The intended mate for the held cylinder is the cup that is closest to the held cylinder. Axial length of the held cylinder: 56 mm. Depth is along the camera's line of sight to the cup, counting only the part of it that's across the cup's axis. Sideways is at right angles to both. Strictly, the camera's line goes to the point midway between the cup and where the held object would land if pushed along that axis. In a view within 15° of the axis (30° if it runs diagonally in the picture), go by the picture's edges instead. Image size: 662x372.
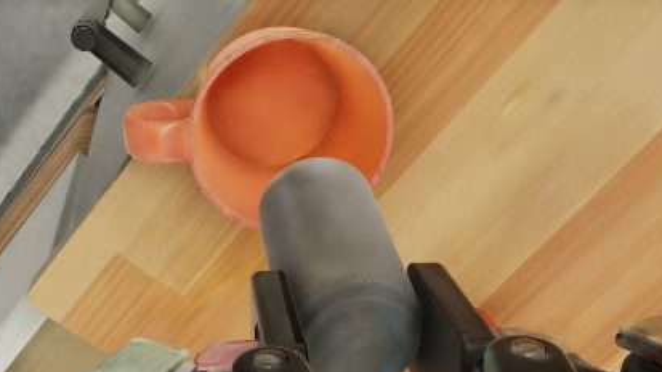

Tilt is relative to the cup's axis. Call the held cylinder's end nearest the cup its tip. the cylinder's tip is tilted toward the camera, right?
yes
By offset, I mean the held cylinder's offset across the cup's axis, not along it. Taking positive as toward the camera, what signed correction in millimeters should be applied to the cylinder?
+6.8 mm
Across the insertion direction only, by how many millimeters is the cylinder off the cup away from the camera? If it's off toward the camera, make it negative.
+6.8 mm
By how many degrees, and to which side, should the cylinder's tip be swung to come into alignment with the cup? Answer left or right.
5 degrees, left
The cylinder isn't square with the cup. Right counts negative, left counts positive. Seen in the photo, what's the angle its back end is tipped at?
5°
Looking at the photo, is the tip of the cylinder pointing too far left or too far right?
It's pointing too far right.
